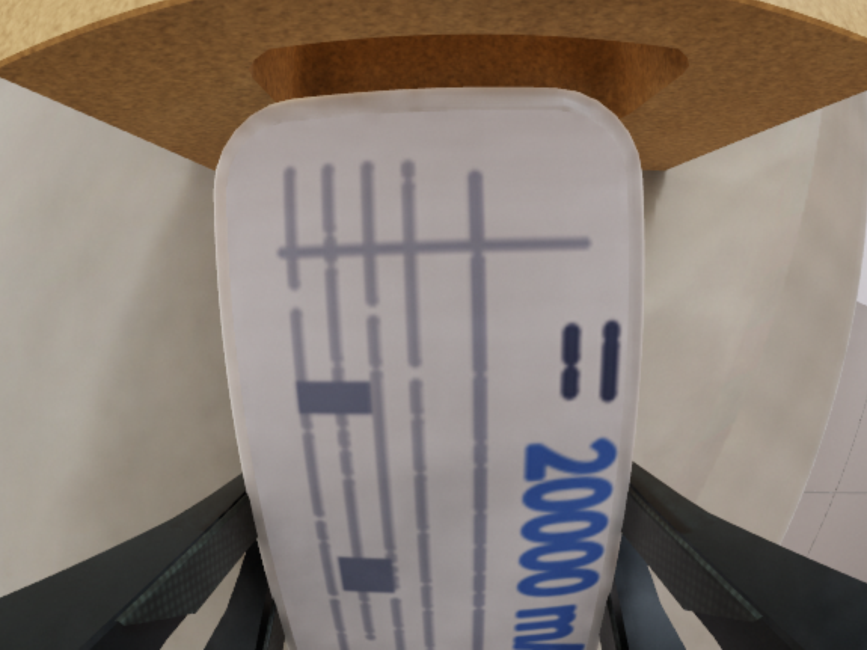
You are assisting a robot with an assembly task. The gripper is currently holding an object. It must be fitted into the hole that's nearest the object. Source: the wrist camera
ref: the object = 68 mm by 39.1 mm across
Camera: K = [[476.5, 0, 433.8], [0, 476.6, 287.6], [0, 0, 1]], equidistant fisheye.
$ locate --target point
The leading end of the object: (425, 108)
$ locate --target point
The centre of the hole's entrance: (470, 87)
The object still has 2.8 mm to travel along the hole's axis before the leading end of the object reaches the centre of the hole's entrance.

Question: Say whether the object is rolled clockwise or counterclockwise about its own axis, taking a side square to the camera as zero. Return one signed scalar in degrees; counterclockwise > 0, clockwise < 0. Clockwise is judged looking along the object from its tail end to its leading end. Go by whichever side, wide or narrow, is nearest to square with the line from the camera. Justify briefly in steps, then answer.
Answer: Across its leading end, its midline runs from (283, 119) to (569, 108)
Square to the camera, that would run from (282, 118) to (568, 109)
So it's rolled about 2° counterclockwise
Final answer: 2

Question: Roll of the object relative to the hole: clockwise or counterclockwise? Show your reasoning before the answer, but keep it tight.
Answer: Across its leading end, its midline runs from (283, 119) to (569, 108)
Matched to the hole, that would run from (282, 118) to (568, 109)
So it's rolled about 2° counterclockwise
Final answer: counterclockwise

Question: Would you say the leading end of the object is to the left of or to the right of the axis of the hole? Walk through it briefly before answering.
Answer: Leading end at (425, 108), hole at (470, 87)
Gap along the axis ≈ 2.8 mm
Pushed straight in, it lands at (424, 94)
Its miss has a component of 46.5 px left
Scale that way ≈ 5.69 px/mm
Offset = 46.5 / 5.69 = 8.2 mm
Final answer: left

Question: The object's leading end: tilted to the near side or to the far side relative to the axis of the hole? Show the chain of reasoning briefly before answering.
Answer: Leading end at (425, 108)
50 mm back along its center line: (434, 386)
If it were straight, that would be at (436, 391)
The difference has a component of 4.8 px to the far side
At about 1.42 px/mm, that's 4.8 / 1.42 = 3.4 mm
Its tail end leans asin(3.4 / 50) = 4° that way, so its leading end points to the near side
Final answer: near side

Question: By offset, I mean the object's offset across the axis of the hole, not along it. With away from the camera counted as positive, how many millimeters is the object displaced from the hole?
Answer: 2.4 mm

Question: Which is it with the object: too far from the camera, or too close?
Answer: Too far from the camera, 2.4 mm.

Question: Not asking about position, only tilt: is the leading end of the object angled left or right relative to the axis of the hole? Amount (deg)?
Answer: right, 1°

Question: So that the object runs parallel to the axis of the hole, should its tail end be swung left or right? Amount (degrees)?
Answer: right, 1°

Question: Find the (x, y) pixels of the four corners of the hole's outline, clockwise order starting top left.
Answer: (231, 55), (709, 53), (615, 124), (303, 131)
